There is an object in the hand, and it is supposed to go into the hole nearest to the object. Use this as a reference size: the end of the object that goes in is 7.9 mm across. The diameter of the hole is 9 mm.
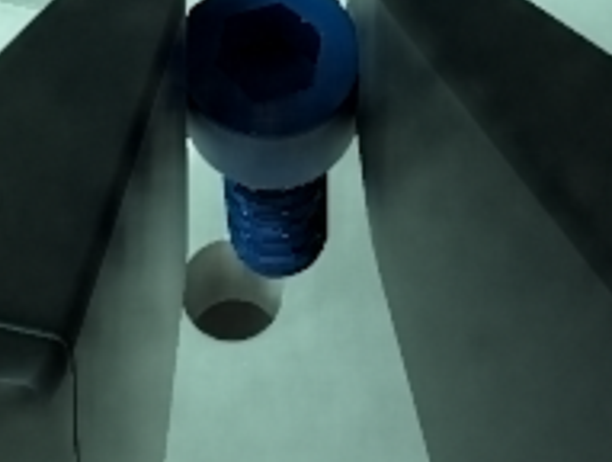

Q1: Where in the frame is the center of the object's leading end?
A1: (277, 228)

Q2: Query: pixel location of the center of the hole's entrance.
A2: (231, 288)

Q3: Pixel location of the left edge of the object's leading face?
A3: (227, 229)

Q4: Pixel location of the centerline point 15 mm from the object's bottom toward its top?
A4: (273, 140)

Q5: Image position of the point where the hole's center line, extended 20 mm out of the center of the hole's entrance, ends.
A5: (226, 187)

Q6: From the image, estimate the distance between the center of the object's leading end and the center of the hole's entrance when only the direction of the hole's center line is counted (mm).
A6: 19.0

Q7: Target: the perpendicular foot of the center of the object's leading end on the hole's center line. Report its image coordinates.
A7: (227, 193)

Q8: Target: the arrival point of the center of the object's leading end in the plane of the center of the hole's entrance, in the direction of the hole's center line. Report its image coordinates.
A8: (277, 321)

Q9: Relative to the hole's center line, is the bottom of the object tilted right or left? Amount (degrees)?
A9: 1.3° right

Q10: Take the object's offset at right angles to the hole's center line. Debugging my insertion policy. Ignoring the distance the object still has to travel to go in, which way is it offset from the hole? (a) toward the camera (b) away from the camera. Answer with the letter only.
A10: a
